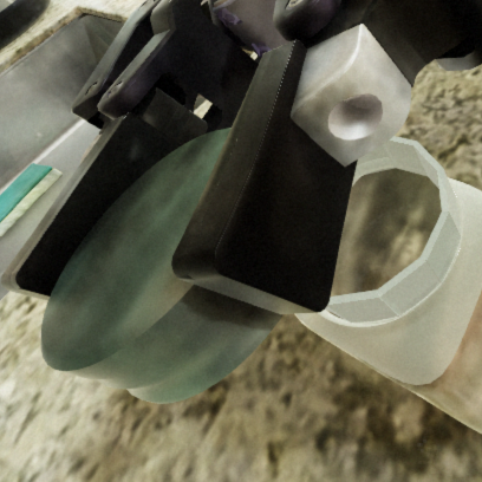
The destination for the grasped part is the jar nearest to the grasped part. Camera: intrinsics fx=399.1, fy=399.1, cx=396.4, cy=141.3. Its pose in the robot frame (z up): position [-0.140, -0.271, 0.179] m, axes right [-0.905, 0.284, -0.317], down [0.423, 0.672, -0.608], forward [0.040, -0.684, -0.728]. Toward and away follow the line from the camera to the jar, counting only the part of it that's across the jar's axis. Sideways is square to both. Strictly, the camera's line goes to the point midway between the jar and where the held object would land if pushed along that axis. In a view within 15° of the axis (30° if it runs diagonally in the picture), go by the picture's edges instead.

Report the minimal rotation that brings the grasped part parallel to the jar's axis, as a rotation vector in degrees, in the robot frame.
[-9, -8, 0]
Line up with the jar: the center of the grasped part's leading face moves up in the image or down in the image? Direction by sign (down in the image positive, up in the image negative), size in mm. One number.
-24
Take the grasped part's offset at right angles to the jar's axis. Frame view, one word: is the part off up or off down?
down
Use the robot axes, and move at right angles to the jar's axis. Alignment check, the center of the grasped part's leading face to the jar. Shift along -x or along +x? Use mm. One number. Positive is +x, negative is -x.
-26
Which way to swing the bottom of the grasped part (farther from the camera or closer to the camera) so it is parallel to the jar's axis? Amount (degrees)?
Farther, 12 degrees
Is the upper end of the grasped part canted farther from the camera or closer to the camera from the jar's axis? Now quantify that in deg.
Farther, 12 degrees
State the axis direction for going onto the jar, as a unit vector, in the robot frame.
[0.00, 0.00, -1.00]
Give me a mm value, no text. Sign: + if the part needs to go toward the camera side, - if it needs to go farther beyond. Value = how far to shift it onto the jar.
10
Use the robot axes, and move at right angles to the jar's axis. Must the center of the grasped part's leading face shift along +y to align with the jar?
No
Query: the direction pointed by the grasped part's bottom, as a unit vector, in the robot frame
[-0.13, 0.15, -0.98]
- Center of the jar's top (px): x=356, y=207
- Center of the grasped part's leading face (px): x=224, y=265
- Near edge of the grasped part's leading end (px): x=272, y=334
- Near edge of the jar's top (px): x=429, y=256
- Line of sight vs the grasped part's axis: 58 degrees
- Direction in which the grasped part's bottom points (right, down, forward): [0.47, 0.64, 0.60]
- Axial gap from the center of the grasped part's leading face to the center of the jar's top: 6 mm
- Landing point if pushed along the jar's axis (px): x=244, y=278
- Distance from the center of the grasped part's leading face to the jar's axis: 27 mm
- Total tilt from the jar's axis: 12 degrees
